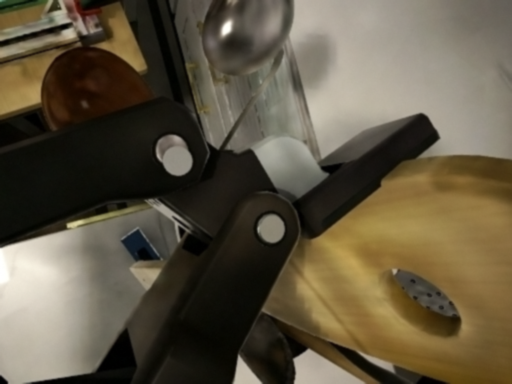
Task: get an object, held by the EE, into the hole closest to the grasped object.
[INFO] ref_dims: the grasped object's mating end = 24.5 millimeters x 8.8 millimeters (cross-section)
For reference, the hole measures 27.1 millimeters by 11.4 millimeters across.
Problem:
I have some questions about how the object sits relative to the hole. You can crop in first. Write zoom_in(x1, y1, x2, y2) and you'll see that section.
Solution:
zoom_in(90, 240, 190, 340)
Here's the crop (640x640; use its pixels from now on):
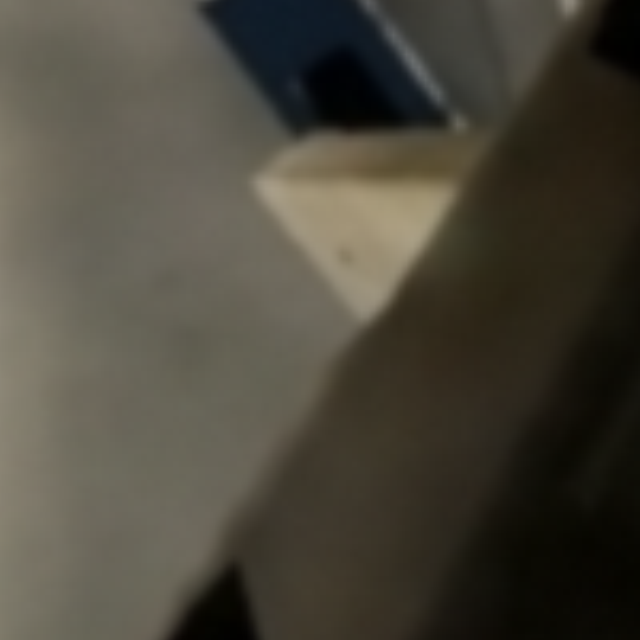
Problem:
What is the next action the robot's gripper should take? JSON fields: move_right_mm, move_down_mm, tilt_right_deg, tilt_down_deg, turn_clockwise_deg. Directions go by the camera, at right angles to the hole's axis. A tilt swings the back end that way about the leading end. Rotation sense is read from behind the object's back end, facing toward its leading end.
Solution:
{"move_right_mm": 5.4, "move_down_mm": 1.0, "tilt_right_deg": -13, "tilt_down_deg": 8, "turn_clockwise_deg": 2}
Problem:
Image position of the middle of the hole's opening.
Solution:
[365, 126]
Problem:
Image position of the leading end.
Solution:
[335, 232]
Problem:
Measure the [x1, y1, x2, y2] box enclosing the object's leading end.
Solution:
[250, 139, 418, 325]
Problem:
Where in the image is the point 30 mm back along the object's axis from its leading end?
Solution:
[401, 231]
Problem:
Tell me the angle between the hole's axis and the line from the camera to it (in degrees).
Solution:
6°
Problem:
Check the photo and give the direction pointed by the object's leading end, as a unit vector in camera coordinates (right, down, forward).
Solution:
[-0.49, 0.18, 0.85]
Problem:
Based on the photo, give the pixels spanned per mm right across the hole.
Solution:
6.2
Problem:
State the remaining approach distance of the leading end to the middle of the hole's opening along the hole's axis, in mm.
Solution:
Unclear from nearly end-on: roughly 92 to 138 mm. A side view would help.
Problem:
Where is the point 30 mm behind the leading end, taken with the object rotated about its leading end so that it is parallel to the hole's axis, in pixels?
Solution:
[337, 273]
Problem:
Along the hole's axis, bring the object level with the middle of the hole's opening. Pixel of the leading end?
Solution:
[332, 121]
